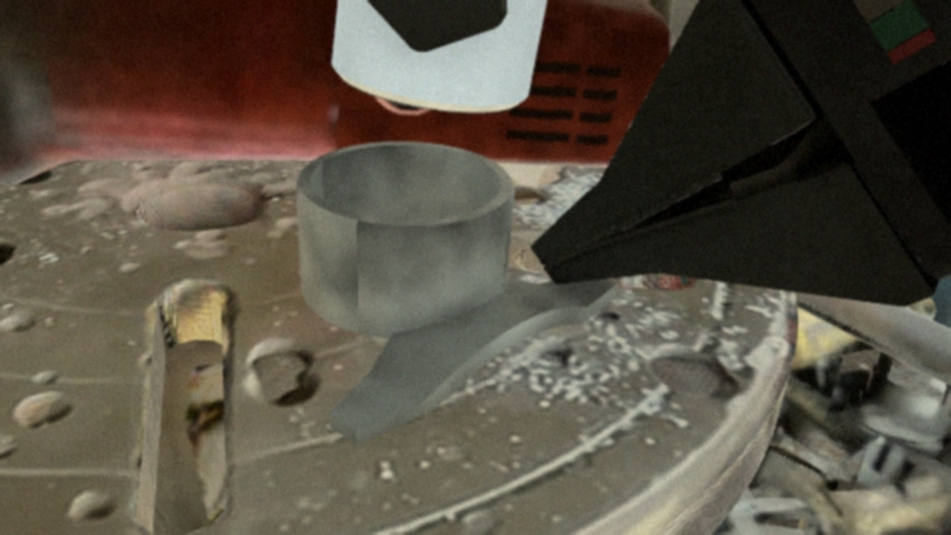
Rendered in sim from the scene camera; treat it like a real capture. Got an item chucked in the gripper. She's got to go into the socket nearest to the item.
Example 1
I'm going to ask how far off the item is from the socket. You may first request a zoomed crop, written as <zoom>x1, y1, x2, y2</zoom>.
<zoom>150, 0, 610, 460</zoom>
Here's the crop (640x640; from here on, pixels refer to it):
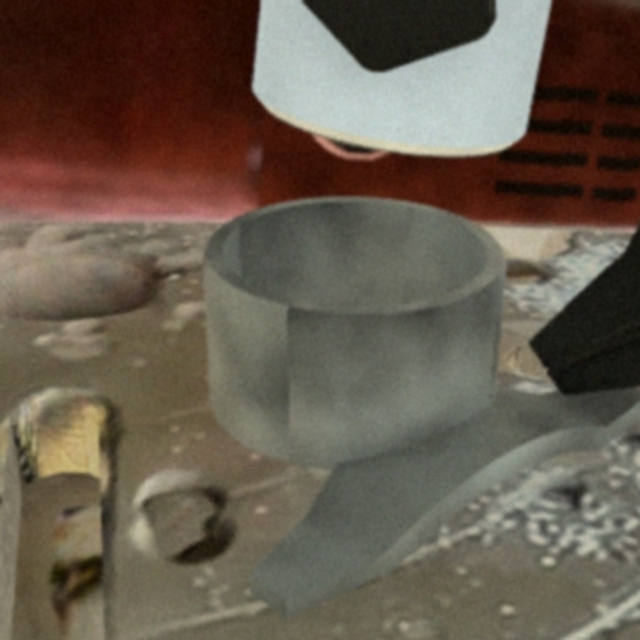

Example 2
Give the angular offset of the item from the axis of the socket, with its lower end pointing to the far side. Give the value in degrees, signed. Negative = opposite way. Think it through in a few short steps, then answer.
Lower end at [388, 118]
10 mm back along its center line: [400, 38]
If it were straight, that would be at [391, 39]
The difference has a component of 1.2 px to the far side
At about 1.99 px/mm, that's 1.2 / 1.99 = 0.6 mm
Its top leans asin(0.6 / 10) = 3° that way, so its lower end points to the near side
Answer: -3

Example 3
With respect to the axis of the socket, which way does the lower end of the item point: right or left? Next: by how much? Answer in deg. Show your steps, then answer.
Lower end at [388, 118]
10 mm back along its center line: [400, 38]
If it were straight, that would be at [391, 39]
The difference has a component of 9.7 px right
At about 8.16 px/mm, that's 9.7 / 8.16 = 1.2 mm
Its top leans asin(1.2 / 10) = 7° that way, so its lower end points left
Answer: 7 degrees left
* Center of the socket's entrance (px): [356, 249]
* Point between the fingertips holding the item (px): [448, 24]
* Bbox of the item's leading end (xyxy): [252, 82, 521, 160]
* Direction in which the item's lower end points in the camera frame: [-0.17, 0.90, 0.41]
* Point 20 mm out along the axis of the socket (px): [358, 101]
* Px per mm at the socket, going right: 7.6
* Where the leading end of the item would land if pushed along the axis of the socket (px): [385, 248]
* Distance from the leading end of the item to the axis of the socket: 3.8 mm
